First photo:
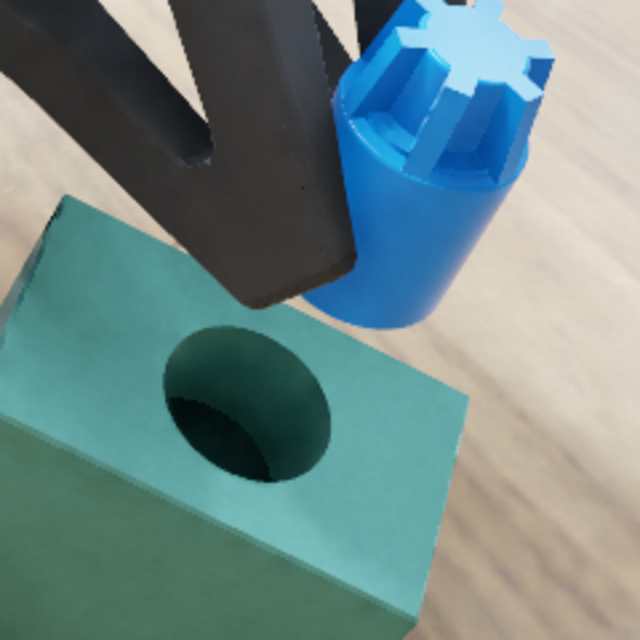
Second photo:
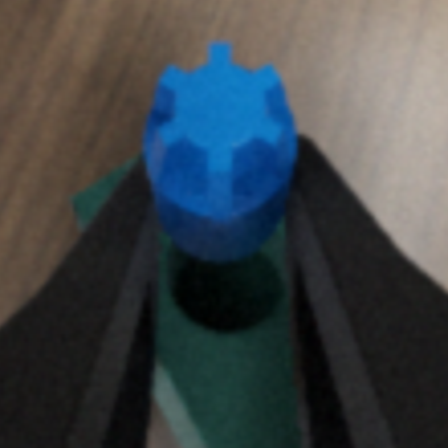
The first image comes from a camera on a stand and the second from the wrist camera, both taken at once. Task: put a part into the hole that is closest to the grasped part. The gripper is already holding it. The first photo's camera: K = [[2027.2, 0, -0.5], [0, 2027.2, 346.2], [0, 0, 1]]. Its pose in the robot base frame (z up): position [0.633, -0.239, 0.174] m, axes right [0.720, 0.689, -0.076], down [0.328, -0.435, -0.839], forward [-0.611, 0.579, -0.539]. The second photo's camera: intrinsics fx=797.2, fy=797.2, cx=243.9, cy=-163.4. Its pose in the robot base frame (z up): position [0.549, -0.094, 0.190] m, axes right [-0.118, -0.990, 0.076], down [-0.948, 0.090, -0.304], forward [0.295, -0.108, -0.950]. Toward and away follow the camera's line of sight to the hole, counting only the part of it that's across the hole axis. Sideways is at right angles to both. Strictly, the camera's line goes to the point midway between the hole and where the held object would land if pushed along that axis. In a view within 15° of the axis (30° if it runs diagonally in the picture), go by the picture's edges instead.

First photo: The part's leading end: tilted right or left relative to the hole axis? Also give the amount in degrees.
Right, 7 degrees
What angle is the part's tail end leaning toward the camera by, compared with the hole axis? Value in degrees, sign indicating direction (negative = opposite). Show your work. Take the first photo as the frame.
If it were straight, the part would be seen about 46° from end-on
It's seen about 48° from end-on
Its tail end leans 48 - 46 = 2° away from the camera, so its leading end points toward the camera
=> -2
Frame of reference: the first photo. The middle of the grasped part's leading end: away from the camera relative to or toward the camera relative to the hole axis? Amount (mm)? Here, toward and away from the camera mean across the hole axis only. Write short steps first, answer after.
The first photo: leading end at (356, 261), hole at (248, 402)
The second photo: leading end at (221, 191), hole at (227, 263)
Let g be the gap along the axis, d the offset away from the first photo's camera, and s the offset to the right in the first photo
s ≈ -0.3 mm
In the first photo it looks 17.2 mm out along the axis: 0.66 g + 0.75 d = 17.2
In the second photo it looks -0.6 mm across the axis (right is positive): -0.96 d - 0.3 s = -0.6
Solving: g = 25.2 mm, d = 0.7 mm
=> Away, 0.7 mm
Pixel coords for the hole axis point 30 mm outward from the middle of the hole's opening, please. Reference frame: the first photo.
(378, 238)
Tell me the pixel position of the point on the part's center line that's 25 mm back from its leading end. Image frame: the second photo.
(220, 117)
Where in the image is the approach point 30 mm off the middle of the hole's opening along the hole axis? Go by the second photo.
(225, 171)
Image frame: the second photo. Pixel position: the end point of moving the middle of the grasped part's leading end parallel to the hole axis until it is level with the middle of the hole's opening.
(223, 267)
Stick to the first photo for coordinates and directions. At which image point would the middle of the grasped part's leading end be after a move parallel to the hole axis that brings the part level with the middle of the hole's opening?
(249, 396)
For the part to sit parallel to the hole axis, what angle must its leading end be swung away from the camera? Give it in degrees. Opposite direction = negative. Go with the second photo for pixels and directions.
-7
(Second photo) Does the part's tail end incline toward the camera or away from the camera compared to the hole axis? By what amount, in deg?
Toward, 7 degrees
